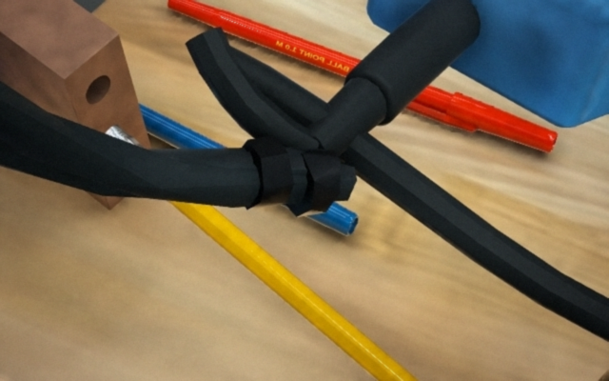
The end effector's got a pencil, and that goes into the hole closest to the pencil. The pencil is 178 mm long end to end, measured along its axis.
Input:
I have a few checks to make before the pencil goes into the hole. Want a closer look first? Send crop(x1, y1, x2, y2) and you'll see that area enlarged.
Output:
crop(20, 40, 160, 180)
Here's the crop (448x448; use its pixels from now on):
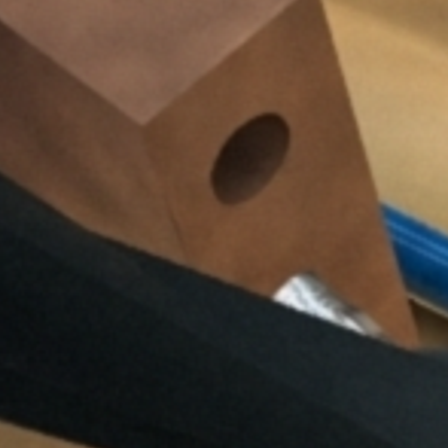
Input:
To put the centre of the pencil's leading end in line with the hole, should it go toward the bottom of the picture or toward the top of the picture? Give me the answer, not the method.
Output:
Up
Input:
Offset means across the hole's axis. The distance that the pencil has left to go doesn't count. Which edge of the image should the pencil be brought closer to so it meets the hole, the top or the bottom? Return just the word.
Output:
top
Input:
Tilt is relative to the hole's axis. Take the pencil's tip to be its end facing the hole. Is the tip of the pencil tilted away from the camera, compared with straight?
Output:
No
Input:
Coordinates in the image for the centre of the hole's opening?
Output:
(250, 159)
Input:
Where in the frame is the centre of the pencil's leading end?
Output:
(287, 305)
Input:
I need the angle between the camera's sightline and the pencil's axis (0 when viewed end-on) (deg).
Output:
69
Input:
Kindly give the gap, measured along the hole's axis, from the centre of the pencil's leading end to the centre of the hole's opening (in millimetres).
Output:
11.8
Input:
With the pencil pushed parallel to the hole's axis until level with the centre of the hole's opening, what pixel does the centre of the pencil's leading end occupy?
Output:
(198, 238)
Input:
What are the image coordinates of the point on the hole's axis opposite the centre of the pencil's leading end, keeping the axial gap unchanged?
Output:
(339, 225)
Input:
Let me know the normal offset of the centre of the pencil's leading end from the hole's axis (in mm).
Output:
8.6
